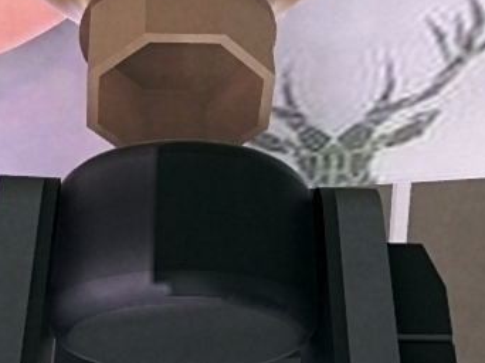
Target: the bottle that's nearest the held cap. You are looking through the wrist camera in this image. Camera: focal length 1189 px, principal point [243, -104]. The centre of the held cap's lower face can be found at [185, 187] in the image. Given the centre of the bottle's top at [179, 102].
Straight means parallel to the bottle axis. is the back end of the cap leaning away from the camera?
yes
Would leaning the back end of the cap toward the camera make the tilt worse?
No
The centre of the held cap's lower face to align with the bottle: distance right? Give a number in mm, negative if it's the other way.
-0.5
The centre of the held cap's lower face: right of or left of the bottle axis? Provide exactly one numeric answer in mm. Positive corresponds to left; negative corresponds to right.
-0.5
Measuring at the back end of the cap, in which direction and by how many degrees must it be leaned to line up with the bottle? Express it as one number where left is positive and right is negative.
-2°
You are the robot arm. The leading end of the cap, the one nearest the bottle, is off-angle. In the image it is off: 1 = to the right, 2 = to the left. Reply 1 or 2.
1
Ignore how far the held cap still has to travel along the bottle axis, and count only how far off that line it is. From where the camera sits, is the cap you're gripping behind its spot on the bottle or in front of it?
Behind
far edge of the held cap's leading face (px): [187, 235]
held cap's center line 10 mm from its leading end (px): [183, 271]
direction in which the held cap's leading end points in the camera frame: [-0.01, -0.80, 0.61]
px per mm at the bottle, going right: 8.1
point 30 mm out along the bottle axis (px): [183, 317]
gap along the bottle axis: 11.0 mm
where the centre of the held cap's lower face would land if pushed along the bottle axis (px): [183, 117]
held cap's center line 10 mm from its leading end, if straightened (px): [187, 259]
